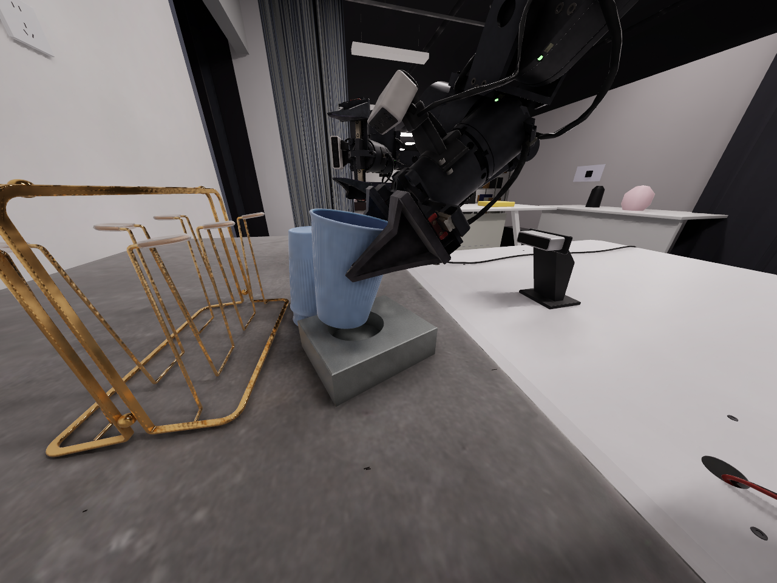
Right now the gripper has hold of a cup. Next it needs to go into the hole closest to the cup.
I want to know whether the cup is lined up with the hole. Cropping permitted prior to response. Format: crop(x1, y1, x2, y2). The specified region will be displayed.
crop(240, 170, 450, 380)
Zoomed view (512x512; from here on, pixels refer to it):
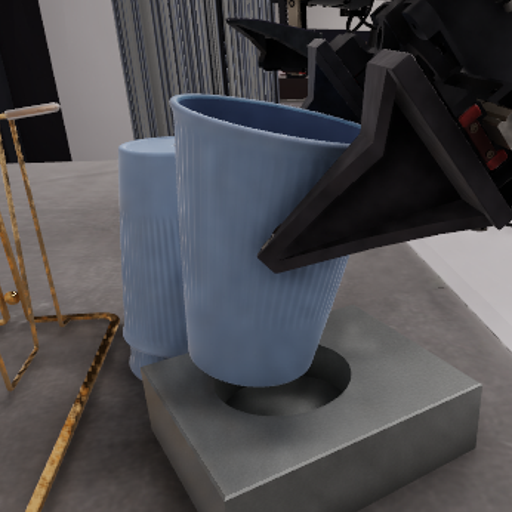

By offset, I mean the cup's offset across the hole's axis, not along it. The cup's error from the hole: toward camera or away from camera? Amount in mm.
Away from camera, 8.8 mm.

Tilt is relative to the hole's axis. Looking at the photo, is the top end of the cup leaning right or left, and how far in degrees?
Right, 11°

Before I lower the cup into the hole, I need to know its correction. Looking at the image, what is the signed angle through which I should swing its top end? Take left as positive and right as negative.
11°
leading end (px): (251, 353)
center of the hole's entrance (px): (283, 374)
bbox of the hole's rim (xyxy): [213, 341, 351, 416]
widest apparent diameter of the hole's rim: 138 px
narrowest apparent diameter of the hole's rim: 73 px
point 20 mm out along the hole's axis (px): (280, 336)
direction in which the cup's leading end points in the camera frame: [-0.19, 0.89, 0.40]
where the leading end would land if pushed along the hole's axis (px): (253, 367)
